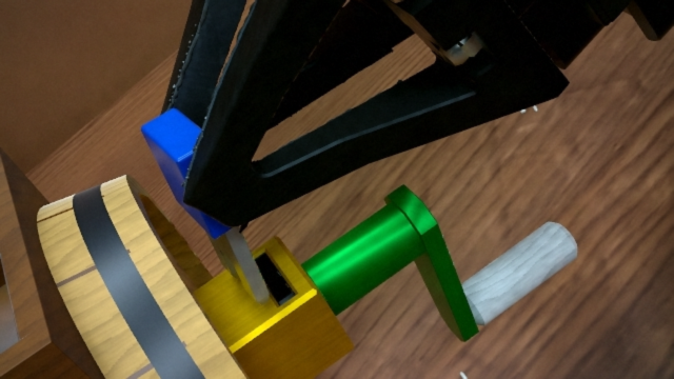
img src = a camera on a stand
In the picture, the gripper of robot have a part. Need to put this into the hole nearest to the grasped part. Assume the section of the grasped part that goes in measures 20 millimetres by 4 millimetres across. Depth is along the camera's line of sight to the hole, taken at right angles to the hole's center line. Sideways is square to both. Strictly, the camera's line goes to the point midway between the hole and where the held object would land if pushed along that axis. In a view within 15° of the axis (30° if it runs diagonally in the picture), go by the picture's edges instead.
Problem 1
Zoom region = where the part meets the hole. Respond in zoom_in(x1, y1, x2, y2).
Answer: zoom_in(120, 99, 400, 379)
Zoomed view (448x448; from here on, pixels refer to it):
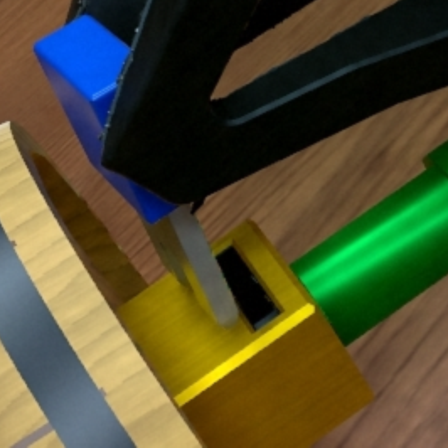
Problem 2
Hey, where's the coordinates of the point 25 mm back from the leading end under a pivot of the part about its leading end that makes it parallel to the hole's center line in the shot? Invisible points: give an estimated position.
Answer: (134, 199)
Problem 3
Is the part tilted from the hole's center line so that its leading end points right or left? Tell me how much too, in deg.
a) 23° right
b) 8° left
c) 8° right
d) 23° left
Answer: b
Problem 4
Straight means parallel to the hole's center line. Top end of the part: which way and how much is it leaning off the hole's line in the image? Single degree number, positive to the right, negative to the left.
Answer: 8°
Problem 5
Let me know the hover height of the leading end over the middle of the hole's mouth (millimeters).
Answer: 1.5
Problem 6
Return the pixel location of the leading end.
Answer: (206, 299)
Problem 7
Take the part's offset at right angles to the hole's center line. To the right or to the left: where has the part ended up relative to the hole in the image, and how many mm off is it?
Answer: To the left, 6.2 mm
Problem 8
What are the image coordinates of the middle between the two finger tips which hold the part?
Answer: (114, 130)
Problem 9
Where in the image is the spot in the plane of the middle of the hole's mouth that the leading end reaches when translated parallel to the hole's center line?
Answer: (210, 305)
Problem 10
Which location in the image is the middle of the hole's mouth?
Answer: (241, 283)
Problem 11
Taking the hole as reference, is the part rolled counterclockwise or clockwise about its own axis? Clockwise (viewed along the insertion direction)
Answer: counterclockwise
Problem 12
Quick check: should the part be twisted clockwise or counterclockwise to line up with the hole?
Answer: clockwise
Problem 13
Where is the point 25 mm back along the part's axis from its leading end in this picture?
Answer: (152, 188)
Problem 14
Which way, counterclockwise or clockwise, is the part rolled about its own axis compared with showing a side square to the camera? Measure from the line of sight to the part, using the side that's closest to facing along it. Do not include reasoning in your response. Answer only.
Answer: counterclockwise
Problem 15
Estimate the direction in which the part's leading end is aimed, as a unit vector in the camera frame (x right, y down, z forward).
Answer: [0.25, 0.75, 0.61]
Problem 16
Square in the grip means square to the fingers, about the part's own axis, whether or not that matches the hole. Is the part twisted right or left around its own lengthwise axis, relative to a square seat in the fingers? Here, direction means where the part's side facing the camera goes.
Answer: right
